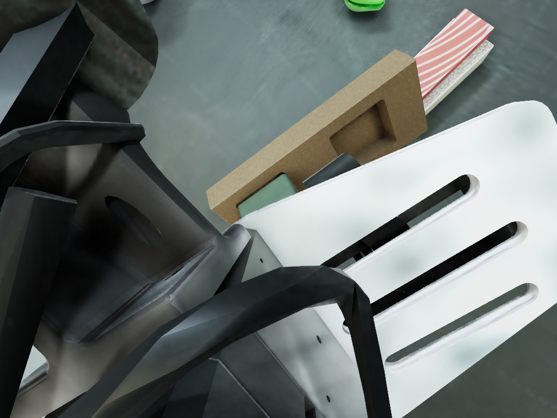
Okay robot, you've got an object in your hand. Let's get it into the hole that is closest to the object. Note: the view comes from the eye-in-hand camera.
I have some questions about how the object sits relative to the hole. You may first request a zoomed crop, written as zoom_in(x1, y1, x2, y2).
zoom_in(200, 140, 330, 270)
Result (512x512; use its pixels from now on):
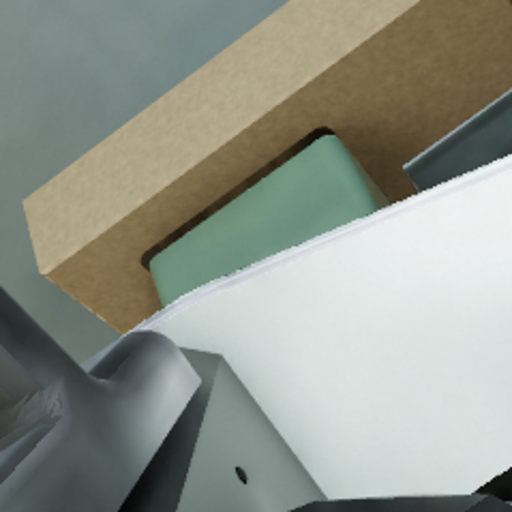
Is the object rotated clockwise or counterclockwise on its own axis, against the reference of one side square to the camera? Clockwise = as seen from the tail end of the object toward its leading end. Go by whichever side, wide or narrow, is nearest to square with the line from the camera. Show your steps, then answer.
Across its leading end, its midline runs from (207, 318) to (384, 194)
Square to the camera, that would run from (195, 304) to (393, 210)
So it's rolled about 13° counterclockwise
Final answer: counterclockwise
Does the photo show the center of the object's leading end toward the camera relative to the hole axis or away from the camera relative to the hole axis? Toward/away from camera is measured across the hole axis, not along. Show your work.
Leading end at (294, 257), hole at (289, 252)
Gap along the axis ≈ 3.2 mm
Pushed straight in, it lands at (288, 245)
Its miss has a component of 6.9 px toward the camera
Scale that way ≈ 4.08 px/mm
Offset = 6.9 / 4.08 = 1.7 mm
Final answer: toward
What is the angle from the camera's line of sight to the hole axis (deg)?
46°
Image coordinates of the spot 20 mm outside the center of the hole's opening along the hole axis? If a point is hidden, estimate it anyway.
(327, 333)
